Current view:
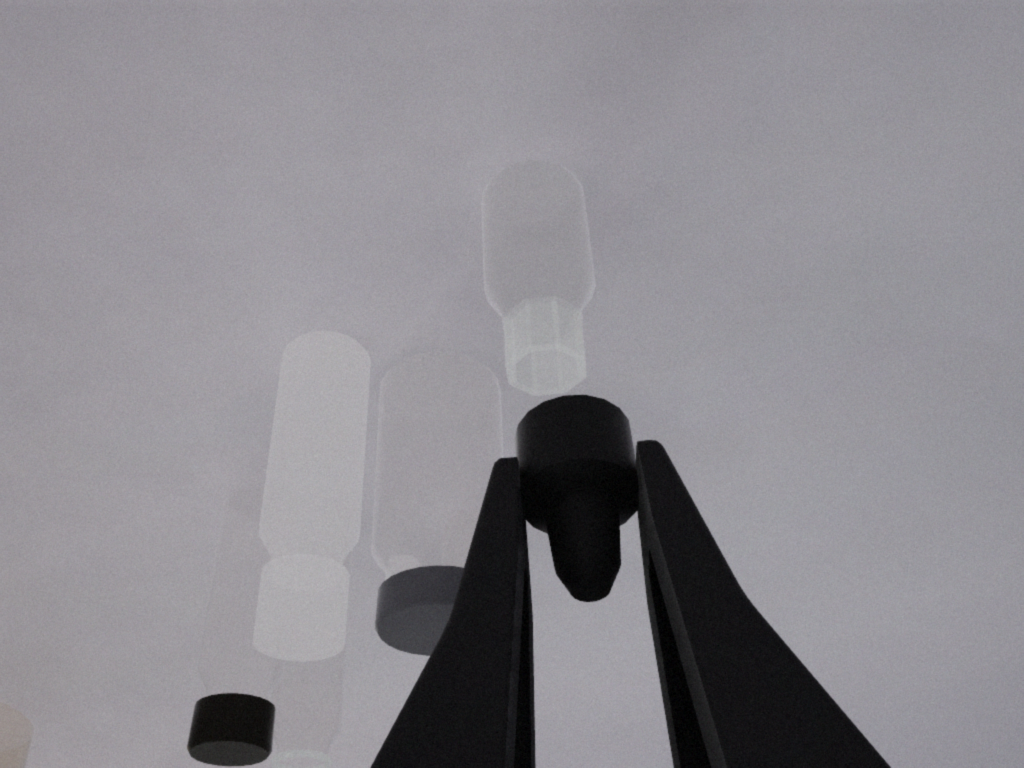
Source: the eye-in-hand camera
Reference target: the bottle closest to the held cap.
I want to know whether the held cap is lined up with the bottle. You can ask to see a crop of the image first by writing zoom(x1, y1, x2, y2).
zoom(320, 300, 760, 740)
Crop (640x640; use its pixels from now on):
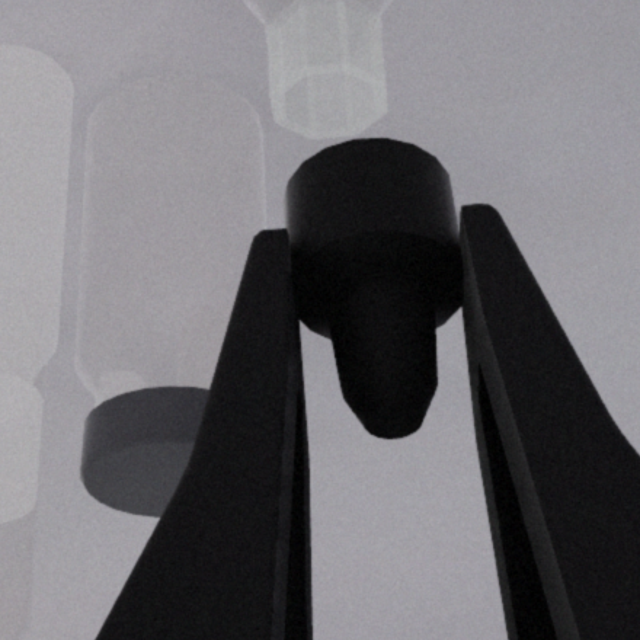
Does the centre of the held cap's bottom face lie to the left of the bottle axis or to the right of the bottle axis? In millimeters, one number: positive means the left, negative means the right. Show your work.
Leading end at (368, 197), bottle at (328, 103)
Gap along the axis ≈ 13.2 mm
Pushed straight on, it lands at (358, 102)
Its miss has a component of 30.3 px to the right
Scale that way ≈ 8.76 px/mm
Offset = 30.3 / 8.76 = 3.5 mm
Answer: -3.5
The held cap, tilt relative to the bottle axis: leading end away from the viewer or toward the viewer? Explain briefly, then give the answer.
If it were straight, the held cap would be seen about 55° from end-on
It's seen about 47° from end-on
Its rear end leans 55 - 47 = 8° toward the viewer, so its leading end points away from the viewer
Answer: away
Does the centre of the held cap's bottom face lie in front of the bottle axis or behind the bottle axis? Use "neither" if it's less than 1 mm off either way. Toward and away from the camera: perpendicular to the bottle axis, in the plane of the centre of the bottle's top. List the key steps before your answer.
Leading end at (368, 197), bottle at (328, 103)
Gap along the axis ≈ 13.2 mm
Pushed straight on, it lands at (358, 102)
Its miss has a component of 2.1 px away from the viewer
Scale that way ≈ 5.49 px/mm
Offset = 2.1 / 5.49 = 0.4 mm
Answer: neither
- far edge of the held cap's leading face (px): (372, 253)
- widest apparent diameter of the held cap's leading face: 170 px
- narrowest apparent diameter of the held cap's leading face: 115 px
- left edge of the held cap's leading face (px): (283, 204)
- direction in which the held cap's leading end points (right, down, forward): [-0.02, -0.69, 0.73]
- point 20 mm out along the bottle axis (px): (340, 250)
